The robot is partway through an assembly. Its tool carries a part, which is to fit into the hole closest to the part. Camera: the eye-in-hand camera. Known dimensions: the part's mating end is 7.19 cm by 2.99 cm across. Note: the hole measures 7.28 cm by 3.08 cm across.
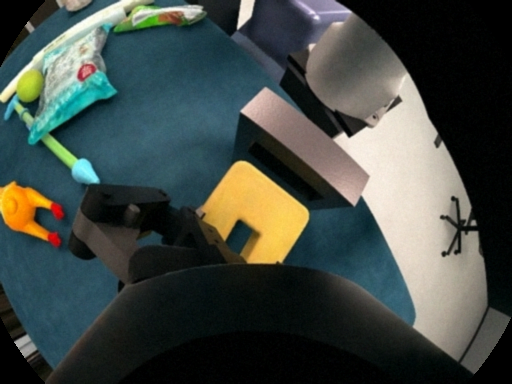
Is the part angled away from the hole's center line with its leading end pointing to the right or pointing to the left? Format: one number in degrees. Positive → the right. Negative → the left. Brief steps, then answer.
Leading end at (273, 187)
50 mm back along its center line: (236, 238)
If it were straight, that would be at (235, 237)
The difference has a component of 1.4 px to the right
At about 1.3 px/mm, that's 1.4 / 1.3 = 1.1 mm
Its tail end leans asin(1.1 / 50) = 1° that way, so its leading end points to the left
Answer: -1
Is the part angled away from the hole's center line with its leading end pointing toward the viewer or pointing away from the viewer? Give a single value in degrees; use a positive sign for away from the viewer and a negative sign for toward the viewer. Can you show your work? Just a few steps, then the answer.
If it were straight, the part would be seen about 74° from end-on
It's seen about 76° from end-on
Its tail end leans 76 - 74 = 2° away from the viewer, so its leading end points toward the viewer
Answer: -2
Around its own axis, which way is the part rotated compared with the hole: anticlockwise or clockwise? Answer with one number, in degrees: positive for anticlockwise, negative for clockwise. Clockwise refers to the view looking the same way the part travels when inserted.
-4
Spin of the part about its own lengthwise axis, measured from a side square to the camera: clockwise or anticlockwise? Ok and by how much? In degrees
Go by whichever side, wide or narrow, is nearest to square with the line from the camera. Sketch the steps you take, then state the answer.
Across its leading end, its midline runs from (242, 162) to (302, 209)
Square to the camera, that would run from (241, 164) to (304, 209)
So it's rolled about 11° clockwise
Answer: Clockwise, 11 degrees
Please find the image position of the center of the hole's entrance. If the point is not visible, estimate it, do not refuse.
(284, 173)
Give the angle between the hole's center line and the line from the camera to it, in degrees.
69 degrees
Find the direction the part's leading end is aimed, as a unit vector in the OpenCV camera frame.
[0.58, -0.80, 0.16]
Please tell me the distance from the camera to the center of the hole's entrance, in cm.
16.2 cm
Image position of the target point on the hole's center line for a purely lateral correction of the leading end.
(273, 187)
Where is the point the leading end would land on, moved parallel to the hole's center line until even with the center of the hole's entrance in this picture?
(283, 173)
